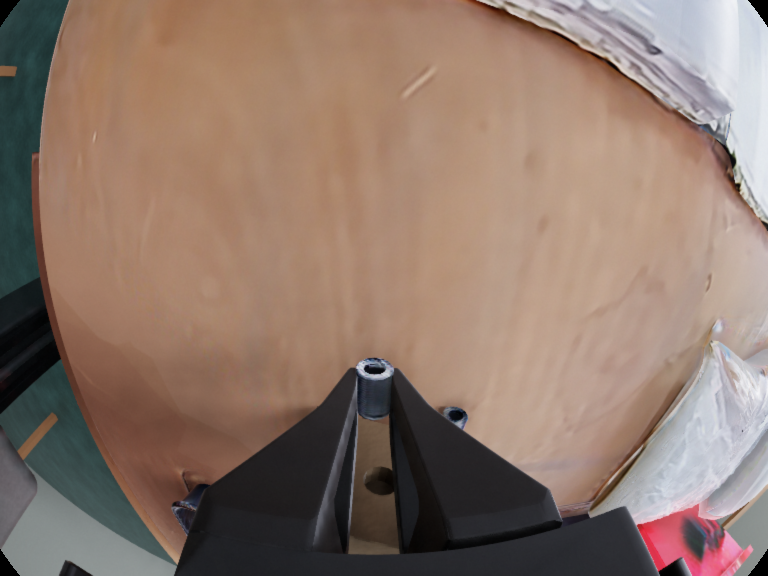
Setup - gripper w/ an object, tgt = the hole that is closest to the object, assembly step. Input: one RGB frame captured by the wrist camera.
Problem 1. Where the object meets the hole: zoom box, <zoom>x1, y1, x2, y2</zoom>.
<zoom>270, 320, 470, 520</zoom>
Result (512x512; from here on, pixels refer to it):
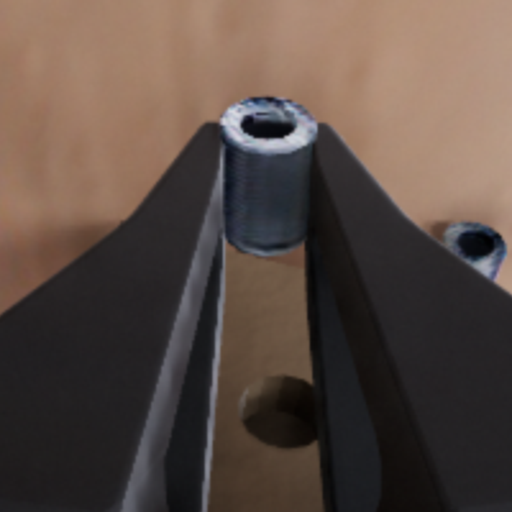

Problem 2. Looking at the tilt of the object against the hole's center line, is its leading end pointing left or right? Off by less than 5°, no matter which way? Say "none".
right

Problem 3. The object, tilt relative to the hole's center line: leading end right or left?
right

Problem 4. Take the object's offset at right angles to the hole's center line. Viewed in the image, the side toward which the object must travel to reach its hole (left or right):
Right

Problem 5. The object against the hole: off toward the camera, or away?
away

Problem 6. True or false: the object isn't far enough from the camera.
False
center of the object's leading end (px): (265, 227)
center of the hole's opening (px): (284, 410)
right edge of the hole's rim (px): (331, 419)
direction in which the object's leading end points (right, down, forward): [-0.03, 0.93, 0.36]
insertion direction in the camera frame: [-0.14, 0.92, 0.37]
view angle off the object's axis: 47.0°
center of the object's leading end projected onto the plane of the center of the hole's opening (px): (241, 361)
